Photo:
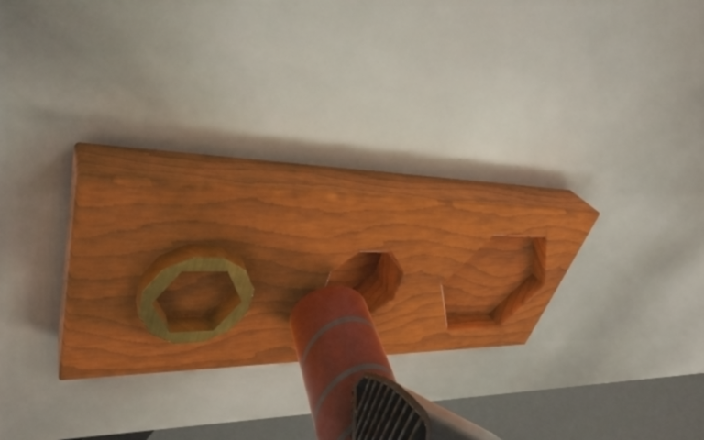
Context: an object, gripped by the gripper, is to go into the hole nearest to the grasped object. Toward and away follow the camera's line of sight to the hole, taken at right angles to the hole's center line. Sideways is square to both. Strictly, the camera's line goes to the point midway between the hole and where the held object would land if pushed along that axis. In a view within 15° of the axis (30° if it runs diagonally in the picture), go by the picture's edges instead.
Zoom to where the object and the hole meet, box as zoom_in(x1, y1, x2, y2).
zoom_in(170, 120, 470, 420)
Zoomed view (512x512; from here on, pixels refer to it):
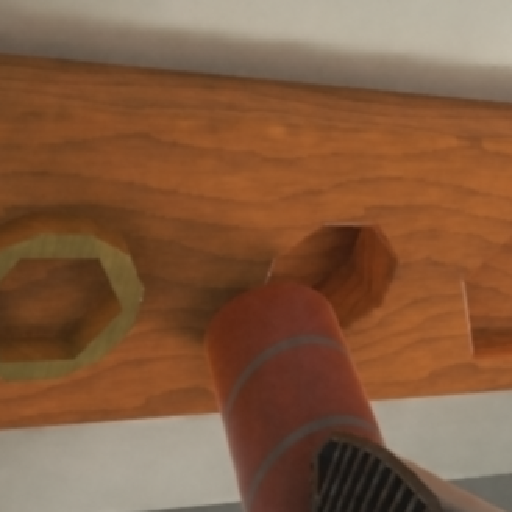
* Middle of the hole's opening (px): [329, 284]
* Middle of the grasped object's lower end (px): [269, 329]
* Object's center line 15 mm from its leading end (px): [288, 392]
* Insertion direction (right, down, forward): [-0.38, -0.54, 0.75]
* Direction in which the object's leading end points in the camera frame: [-0.25, -0.58, 0.77]
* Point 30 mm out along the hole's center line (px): [400, 397]
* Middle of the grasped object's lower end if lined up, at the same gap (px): [342, 305]
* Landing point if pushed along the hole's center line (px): [257, 307]
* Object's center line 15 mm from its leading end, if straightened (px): [300, 388]

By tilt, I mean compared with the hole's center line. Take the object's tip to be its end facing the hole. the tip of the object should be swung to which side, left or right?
left
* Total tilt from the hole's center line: 8 deg
